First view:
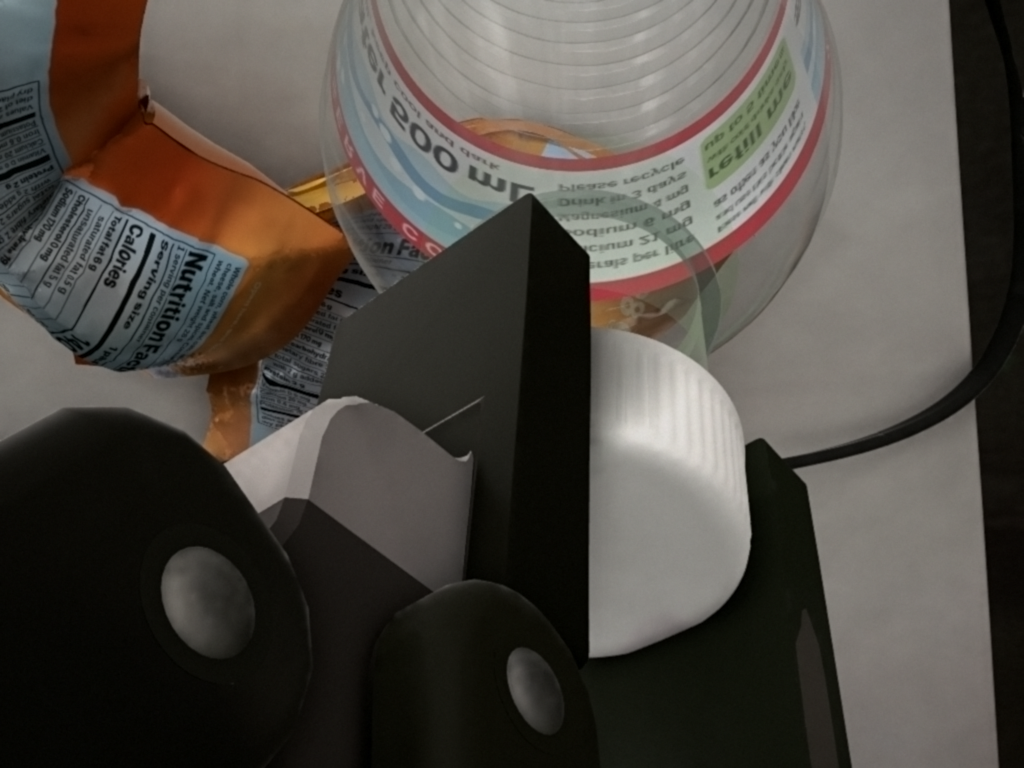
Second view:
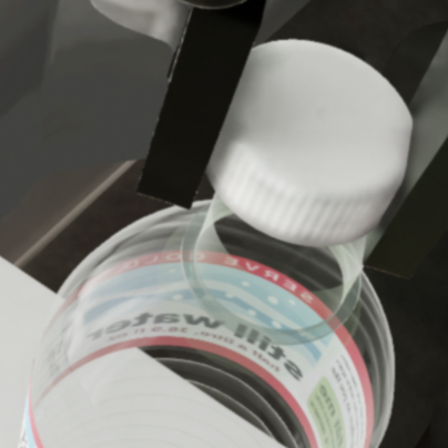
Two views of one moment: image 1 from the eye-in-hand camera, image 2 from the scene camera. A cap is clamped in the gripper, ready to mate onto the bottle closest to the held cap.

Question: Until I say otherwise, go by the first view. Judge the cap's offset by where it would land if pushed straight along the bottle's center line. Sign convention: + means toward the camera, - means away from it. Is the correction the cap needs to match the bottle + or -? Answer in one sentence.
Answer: The correction is -.
